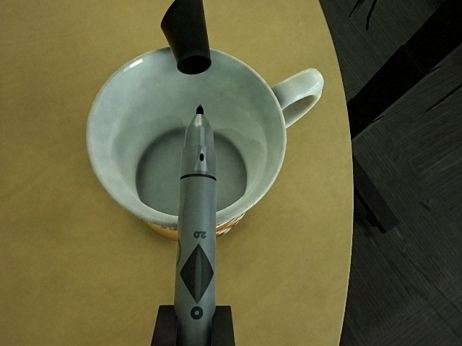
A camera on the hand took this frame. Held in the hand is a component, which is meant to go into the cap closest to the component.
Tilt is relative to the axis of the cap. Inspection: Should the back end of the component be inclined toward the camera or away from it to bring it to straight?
The back end should be inclined 4.4° away from the camera.
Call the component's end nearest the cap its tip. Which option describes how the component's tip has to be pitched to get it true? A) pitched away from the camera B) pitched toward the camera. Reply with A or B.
B
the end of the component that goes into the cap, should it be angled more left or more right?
left
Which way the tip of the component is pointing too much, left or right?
It points too much to the right.
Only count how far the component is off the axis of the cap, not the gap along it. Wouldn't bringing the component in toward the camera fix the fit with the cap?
Yes
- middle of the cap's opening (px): (194, 64)
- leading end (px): (200, 103)
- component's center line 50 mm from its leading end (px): (197, 211)
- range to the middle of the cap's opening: 15.5 cm
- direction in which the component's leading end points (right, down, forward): [-0.01, -0.94, 0.33]
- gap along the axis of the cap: 19 mm
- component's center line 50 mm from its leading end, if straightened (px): (218, 211)
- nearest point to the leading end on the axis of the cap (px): (200, 100)
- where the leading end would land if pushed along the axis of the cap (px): (194, 68)
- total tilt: 10.5°
